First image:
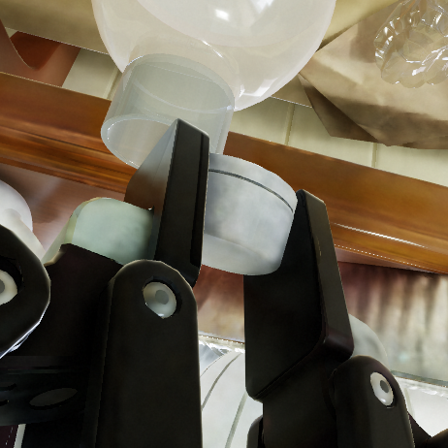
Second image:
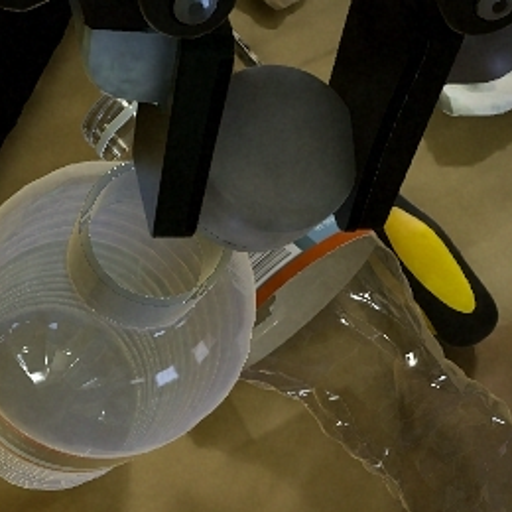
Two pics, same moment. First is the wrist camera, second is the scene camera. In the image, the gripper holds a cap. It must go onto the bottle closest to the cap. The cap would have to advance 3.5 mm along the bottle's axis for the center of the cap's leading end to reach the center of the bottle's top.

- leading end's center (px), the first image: [235, 184]
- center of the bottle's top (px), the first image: [159, 151]
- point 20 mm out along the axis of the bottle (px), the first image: [131, 238]
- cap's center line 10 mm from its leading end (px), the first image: [221, 228]
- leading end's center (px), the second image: [250, 175]
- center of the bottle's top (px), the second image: [158, 230]
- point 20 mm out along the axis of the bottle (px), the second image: [187, 185]
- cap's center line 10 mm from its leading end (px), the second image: [268, 156]
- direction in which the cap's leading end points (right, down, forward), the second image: [-0.12, 0.10, 0.99]
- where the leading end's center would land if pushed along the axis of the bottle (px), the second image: [243, 183]
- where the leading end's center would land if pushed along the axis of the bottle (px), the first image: [238, 170]

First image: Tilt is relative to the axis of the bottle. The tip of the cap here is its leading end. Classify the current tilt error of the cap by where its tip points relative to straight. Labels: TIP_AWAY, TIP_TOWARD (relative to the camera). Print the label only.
TIP_TOWARD

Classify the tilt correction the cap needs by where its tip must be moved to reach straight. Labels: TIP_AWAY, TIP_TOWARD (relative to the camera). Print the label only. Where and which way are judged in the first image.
TIP_AWAY

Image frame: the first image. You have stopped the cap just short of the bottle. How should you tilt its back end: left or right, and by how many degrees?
Right, 4°

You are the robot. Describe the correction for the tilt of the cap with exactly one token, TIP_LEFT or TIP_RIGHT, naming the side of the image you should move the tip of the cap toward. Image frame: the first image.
TIP_LEFT
